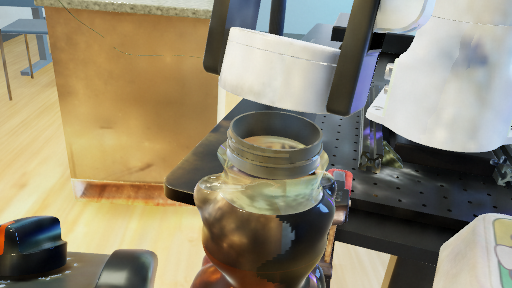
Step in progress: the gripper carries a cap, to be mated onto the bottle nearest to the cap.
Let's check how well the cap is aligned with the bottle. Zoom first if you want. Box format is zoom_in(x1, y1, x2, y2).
zoom_in(130, 0, 350, 220)
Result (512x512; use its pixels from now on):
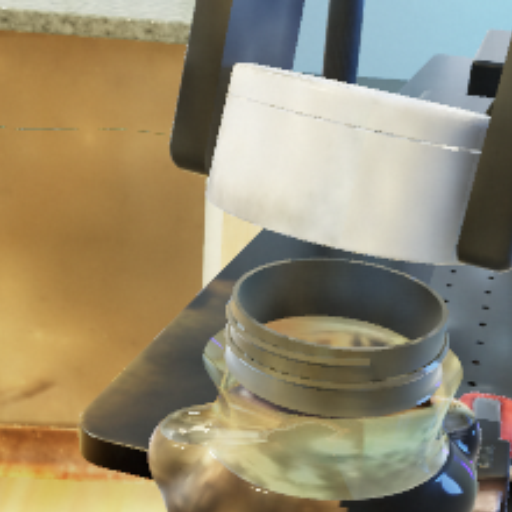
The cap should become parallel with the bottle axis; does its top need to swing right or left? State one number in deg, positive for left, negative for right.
7
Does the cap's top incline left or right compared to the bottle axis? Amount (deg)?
Right, 7 degrees
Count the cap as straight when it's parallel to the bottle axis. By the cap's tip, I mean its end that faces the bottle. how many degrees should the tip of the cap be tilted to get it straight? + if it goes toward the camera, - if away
-11°
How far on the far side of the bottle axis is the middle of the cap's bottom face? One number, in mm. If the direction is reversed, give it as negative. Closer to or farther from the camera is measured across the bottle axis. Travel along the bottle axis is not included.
-1
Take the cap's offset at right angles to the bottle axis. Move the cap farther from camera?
Yes
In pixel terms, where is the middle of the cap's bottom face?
[344, 223]
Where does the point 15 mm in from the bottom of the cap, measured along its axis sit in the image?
[367, 120]
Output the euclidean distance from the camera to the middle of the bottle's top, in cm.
14.1 cm
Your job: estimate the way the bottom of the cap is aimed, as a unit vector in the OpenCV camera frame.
[-0.21, 0.94, 0.28]
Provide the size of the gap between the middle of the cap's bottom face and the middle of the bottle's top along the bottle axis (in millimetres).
13 mm
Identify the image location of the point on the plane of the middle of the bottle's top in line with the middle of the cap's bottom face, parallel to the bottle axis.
[335, 302]
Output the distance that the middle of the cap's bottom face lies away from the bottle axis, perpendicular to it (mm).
2 mm
